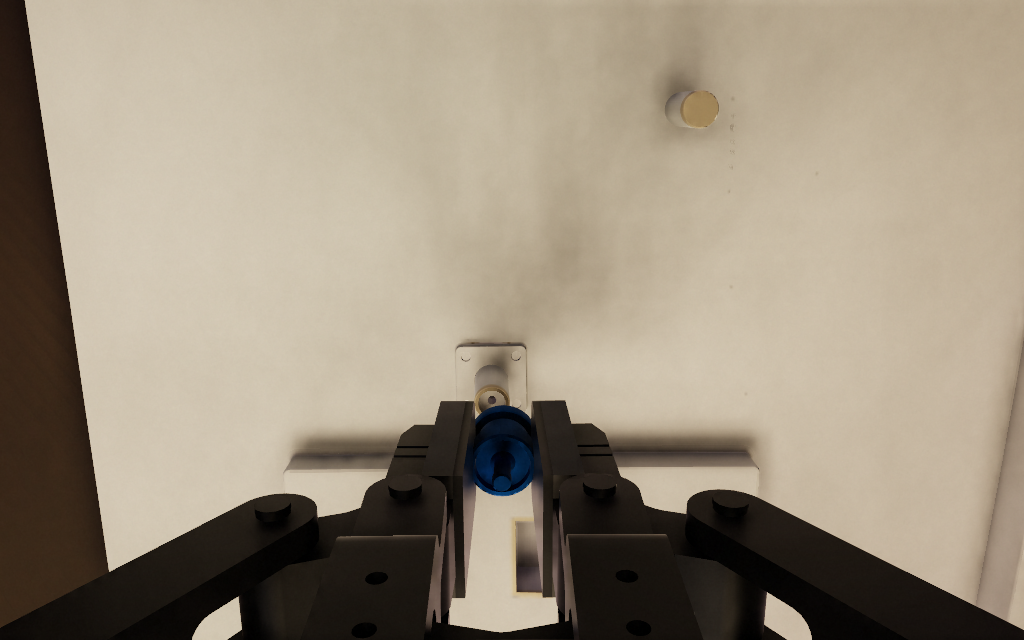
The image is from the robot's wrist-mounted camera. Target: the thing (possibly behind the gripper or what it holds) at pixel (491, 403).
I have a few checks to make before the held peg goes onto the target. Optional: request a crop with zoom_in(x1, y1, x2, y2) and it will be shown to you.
zoom_in(420, 360, 570, 510)
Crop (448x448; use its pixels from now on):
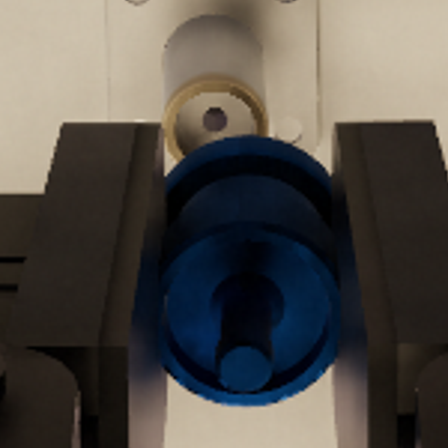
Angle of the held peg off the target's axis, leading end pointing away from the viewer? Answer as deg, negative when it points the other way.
-1
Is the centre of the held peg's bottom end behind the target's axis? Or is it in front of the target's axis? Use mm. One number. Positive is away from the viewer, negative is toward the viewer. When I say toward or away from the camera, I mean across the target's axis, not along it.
+3.2
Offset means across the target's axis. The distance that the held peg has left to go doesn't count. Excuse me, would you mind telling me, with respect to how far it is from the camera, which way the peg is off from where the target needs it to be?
Too far from the camera
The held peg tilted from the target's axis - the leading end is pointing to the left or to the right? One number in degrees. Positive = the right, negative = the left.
+1
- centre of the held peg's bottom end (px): [250, 221]
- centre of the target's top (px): [214, 130]
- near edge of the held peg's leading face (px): [251, 129]
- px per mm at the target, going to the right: 13.3
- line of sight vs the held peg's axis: 24°
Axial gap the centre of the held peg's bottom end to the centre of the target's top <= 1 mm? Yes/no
no
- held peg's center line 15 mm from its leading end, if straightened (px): [250, 312]
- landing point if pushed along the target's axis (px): [250, 171]
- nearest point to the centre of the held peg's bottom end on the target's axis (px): [212, 179]
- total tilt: 1°
